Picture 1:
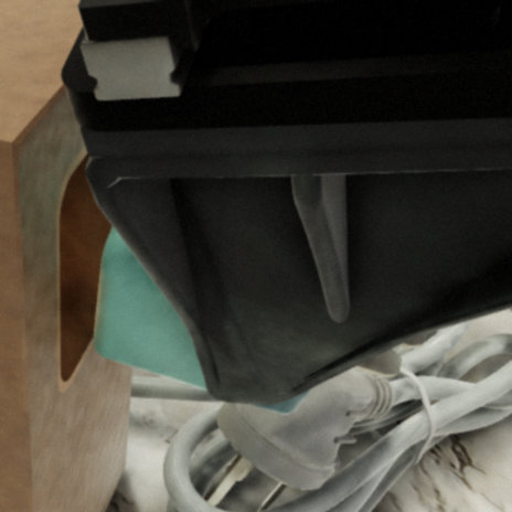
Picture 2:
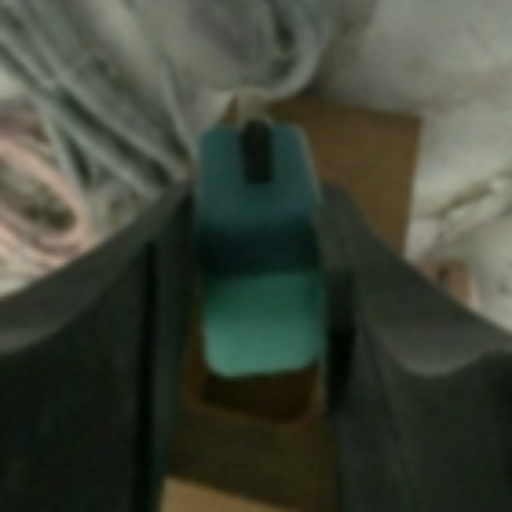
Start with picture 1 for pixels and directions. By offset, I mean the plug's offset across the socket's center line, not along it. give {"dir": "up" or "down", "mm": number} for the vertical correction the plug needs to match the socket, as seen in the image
{"dir": "down", "mm": 1}
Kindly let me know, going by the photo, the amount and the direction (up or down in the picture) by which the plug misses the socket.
Up, 1 mm
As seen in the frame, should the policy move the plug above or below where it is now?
Below
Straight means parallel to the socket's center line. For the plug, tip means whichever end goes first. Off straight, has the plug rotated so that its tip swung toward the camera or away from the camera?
Toward the camera
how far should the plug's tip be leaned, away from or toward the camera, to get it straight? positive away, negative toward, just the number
+7°
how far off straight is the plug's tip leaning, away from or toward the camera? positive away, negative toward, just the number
-7°
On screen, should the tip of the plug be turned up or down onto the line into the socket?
down
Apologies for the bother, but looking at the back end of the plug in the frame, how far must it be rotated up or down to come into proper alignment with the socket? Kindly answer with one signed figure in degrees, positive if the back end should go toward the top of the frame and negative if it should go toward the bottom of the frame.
+5°
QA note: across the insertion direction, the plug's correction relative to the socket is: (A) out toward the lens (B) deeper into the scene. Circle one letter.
A
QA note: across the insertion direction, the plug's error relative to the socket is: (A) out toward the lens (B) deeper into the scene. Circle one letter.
B
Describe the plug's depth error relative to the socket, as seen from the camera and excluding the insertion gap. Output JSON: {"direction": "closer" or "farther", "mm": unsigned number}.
{"direction": "farther", "mm": 3}
